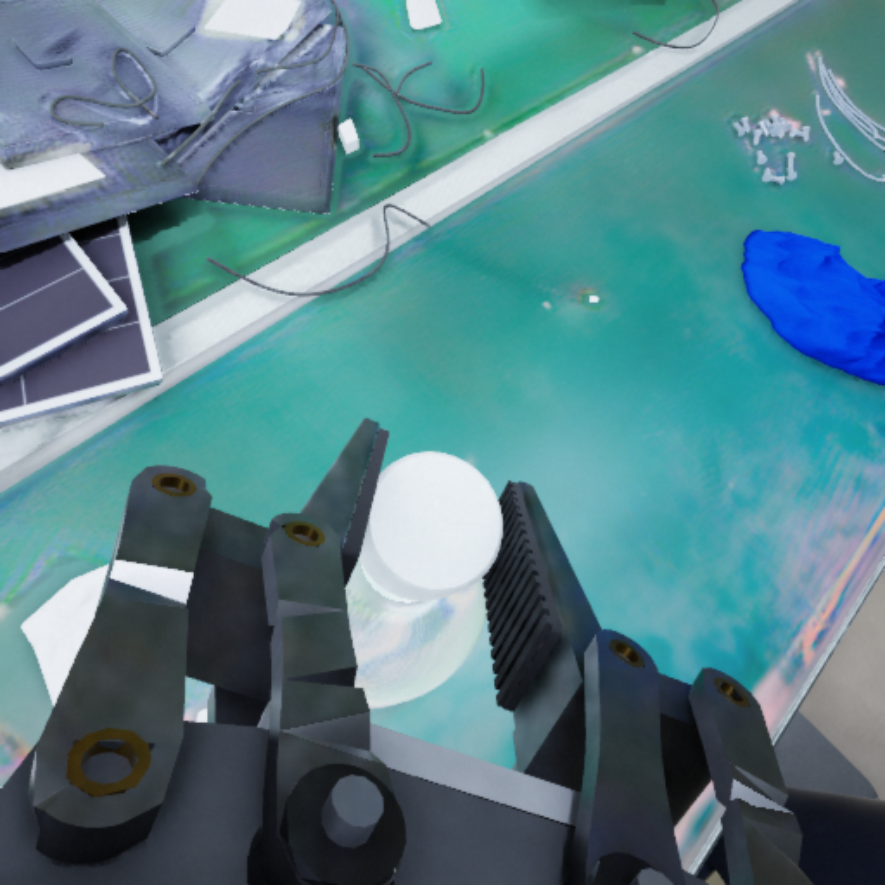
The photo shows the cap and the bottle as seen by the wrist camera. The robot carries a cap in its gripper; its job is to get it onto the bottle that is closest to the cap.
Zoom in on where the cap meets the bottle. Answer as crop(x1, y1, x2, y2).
crop(240, 460, 510, 730)
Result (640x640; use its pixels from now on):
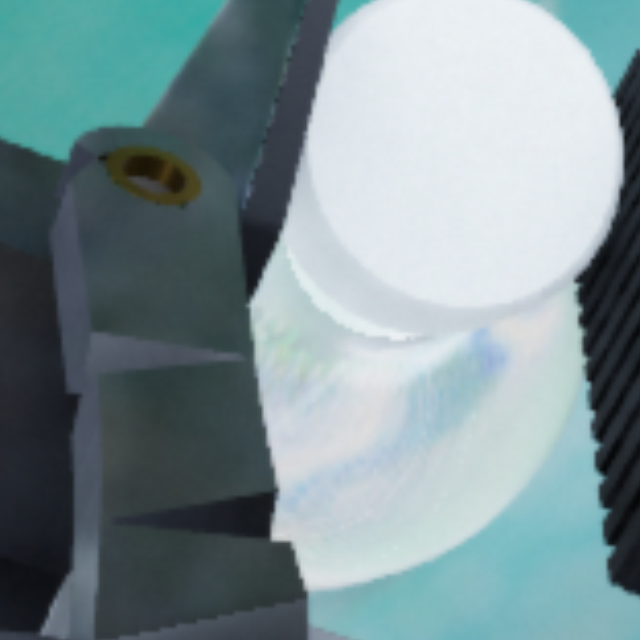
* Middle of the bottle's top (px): (396, 226)
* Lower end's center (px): (427, 169)
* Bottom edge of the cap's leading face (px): (420, 335)
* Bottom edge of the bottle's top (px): (393, 339)
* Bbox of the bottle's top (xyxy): [285, 121, 505, 339]
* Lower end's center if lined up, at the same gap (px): (431, 142)
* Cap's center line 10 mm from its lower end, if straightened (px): (439, 142)
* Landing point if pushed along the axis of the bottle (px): (392, 249)

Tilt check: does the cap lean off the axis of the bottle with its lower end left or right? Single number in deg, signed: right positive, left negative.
-6

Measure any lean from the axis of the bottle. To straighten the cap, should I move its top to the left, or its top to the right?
Top to the left

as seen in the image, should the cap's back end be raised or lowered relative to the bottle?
it should be raised.

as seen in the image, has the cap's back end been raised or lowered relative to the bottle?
it's been lowered.

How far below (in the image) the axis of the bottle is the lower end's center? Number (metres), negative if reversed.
0.003

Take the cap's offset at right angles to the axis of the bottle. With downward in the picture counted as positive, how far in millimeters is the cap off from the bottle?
+3 mm
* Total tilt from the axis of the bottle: 10°
